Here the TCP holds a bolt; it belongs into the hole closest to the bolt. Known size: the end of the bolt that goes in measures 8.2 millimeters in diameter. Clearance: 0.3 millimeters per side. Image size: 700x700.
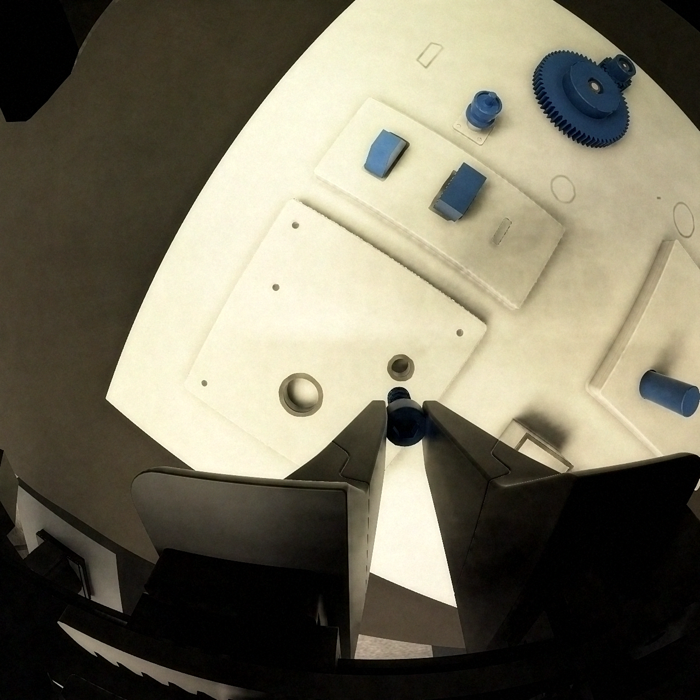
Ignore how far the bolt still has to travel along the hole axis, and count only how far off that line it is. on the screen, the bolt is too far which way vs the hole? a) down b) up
a
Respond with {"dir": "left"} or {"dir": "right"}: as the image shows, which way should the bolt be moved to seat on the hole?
{"dir": "right"}
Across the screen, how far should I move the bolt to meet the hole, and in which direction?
4 mm to the right
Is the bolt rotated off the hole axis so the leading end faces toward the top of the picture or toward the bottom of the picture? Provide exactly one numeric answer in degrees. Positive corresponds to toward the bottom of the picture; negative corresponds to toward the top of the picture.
-2
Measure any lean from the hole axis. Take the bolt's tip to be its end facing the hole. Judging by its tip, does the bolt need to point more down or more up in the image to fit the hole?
down
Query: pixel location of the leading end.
(398,397)
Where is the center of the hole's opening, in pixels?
(400,368)
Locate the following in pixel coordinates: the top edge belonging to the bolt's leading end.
(398,386)
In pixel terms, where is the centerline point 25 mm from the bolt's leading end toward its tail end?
(404,423)
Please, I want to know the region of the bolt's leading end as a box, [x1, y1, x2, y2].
[387, 386, 409, 407]
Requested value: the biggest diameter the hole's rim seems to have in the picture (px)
19 px
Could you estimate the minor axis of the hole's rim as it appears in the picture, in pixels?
18 px
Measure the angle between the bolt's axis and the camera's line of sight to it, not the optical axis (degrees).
19 degrees
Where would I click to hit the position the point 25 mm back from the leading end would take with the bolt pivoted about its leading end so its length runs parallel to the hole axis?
(404,420)
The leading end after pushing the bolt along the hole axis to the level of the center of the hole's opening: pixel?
(392,374)
